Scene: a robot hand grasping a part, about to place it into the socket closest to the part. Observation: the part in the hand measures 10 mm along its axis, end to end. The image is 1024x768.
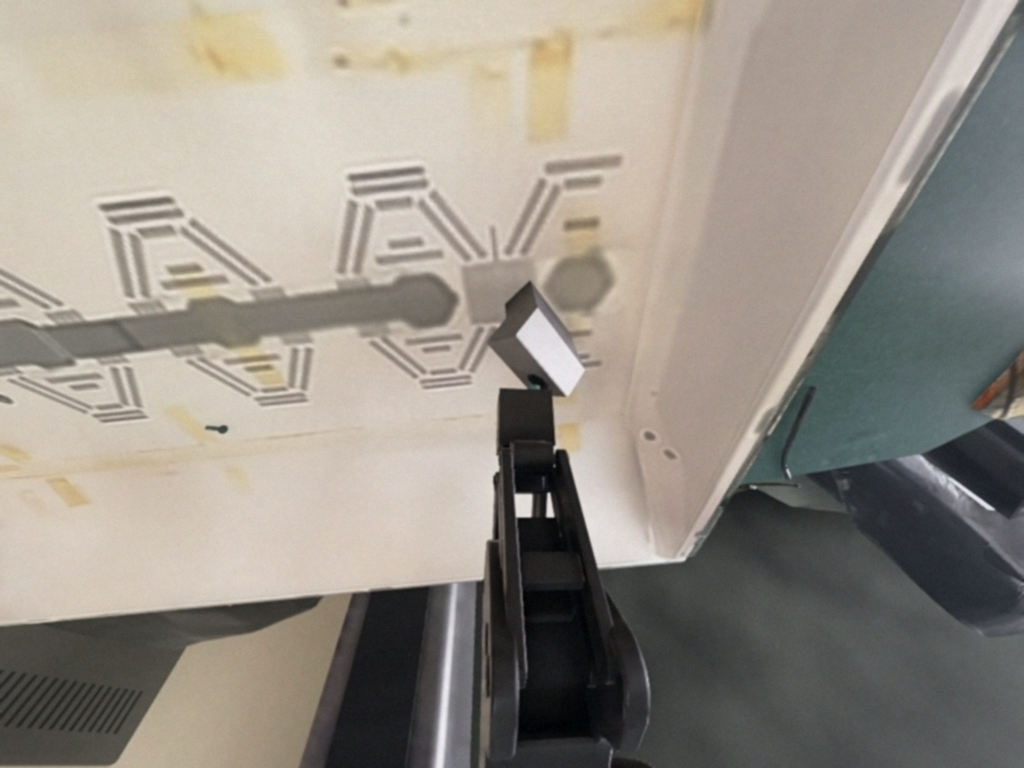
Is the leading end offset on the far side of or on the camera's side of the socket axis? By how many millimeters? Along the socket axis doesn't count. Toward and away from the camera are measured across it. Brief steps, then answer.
Leading end at (534, 386), socket at (537, 382)
Gap along the axis ≈ 2.2 mm
Pushed straight in, it lands at (537, 381)
Its miss has a component of 0.3 px towards the camera
Scale that way ≈ 1.14 px/mm
Offset = 0.3 / 1.14 = 0.3 mm
Answer: camera's side, 0.3 mm
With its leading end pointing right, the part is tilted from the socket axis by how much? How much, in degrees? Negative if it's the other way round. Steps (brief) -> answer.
Leading end at (534, 386)
10 mm back along its center line: (532, 411)
If it were straight, that would be at (519, 406)
The difference has a component of 13.3 px right
At about 2.79 px/mm, that's 13.3 / 2.79 = 4.8 mm
Its rear end leans asin(4.8 / 10) = 29° that way, so its leading end points left
Answer: -29
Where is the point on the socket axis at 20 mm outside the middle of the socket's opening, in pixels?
(508, 424)
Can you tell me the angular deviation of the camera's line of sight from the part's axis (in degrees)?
69°
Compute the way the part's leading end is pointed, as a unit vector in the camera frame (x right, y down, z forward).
[0.09, -0.93, 0.37]
